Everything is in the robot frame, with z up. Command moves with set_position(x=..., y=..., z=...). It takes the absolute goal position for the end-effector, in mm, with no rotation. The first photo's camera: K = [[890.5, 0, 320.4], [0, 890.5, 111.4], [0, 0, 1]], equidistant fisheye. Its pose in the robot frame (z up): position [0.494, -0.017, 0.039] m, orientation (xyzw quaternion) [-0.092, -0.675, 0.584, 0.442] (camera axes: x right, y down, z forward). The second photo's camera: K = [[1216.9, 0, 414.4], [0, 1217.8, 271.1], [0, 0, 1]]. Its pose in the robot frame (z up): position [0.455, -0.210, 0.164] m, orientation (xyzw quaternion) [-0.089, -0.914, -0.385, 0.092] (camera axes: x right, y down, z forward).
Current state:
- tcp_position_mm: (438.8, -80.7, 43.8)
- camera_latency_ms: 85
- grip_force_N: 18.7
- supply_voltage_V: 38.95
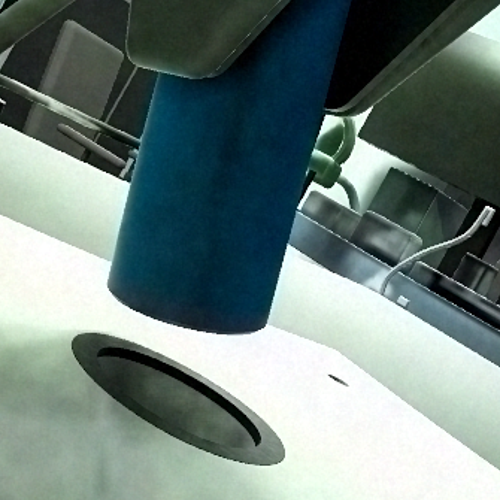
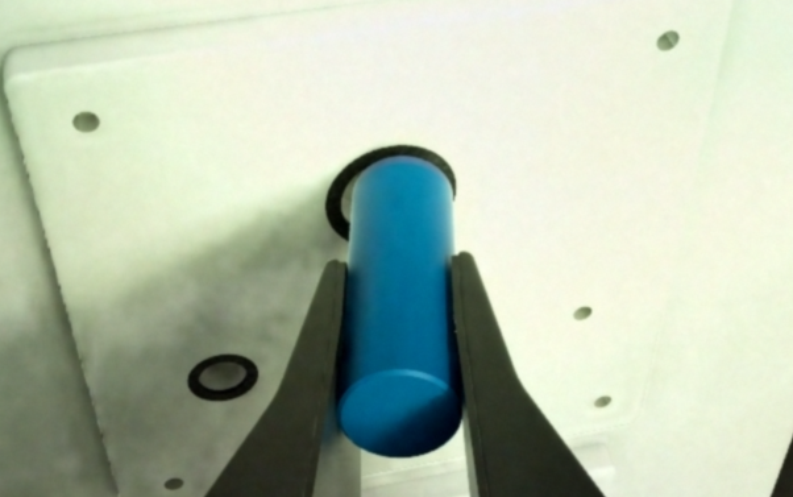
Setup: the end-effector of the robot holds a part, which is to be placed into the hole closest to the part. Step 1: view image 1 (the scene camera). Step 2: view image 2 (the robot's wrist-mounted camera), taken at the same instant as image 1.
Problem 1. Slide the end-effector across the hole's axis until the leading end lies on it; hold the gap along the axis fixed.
set_position(x=439.8, y=-74.6, z=43.8)
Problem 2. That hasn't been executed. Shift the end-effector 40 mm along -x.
set_position(x=398.8, y=-80.7, z=43.8)
